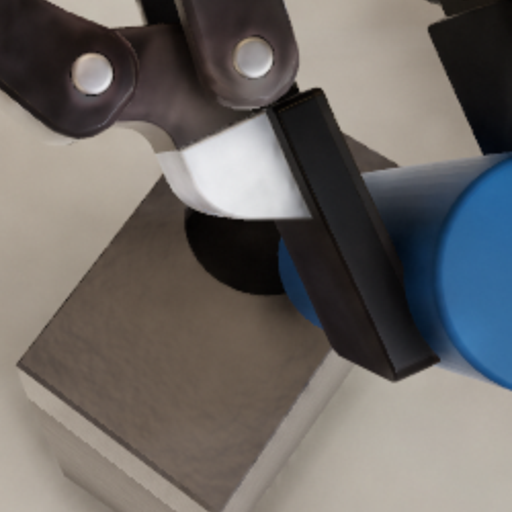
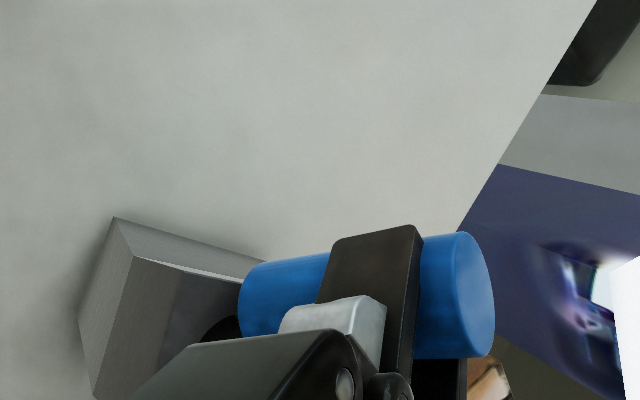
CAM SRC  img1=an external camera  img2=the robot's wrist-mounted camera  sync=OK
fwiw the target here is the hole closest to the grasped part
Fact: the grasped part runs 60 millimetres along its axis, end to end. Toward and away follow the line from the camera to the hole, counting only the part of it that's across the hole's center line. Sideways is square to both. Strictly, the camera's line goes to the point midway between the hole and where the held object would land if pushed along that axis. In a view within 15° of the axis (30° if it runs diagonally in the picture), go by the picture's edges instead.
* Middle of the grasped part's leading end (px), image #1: (357, 256)
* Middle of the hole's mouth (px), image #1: (263, 220)
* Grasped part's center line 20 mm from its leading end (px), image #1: (407, 260)
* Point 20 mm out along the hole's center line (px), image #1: (282, 179)
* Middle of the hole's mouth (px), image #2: (236, 363)
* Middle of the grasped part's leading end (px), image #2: (270, 311)
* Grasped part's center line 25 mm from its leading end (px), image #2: (344, 304)
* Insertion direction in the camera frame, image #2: [-0.66, -0.03, 0.75]
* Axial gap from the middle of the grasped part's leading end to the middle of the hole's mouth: 0.0096 m
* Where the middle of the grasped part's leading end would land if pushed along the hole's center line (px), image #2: (251, 304)
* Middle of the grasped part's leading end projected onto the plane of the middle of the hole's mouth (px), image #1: (344, 272)
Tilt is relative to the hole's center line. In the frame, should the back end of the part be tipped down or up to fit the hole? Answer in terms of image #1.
up
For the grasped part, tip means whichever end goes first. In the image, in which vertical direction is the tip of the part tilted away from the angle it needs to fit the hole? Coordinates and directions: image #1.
Up
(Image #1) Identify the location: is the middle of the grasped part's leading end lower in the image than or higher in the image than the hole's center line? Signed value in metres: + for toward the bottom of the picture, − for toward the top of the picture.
0.0110
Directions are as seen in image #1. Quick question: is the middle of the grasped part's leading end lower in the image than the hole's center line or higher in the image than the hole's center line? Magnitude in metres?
0.0110 m lower
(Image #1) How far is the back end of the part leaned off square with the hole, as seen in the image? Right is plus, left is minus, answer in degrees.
5.3°
